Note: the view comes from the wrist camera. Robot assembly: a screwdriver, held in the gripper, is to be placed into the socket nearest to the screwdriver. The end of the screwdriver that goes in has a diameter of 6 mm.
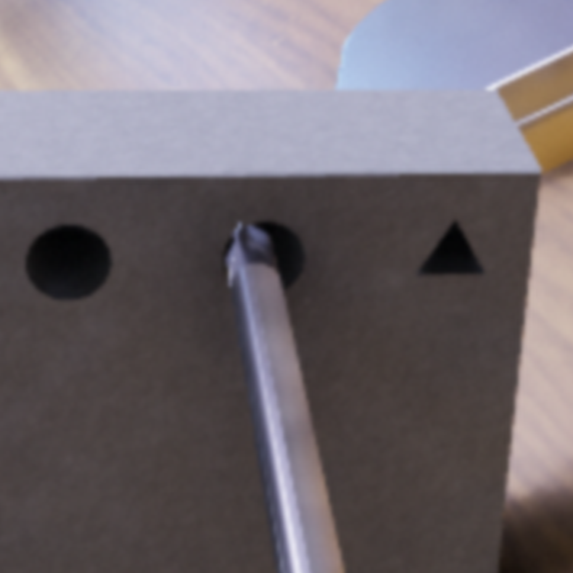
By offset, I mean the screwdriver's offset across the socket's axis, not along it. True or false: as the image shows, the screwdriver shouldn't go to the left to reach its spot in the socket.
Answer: True

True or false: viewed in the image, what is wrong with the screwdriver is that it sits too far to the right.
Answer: False

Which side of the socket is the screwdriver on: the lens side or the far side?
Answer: the lens side

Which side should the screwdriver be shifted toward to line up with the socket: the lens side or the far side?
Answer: the far side

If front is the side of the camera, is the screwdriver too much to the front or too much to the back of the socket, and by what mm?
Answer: Too much to the front, 7.7 mm.
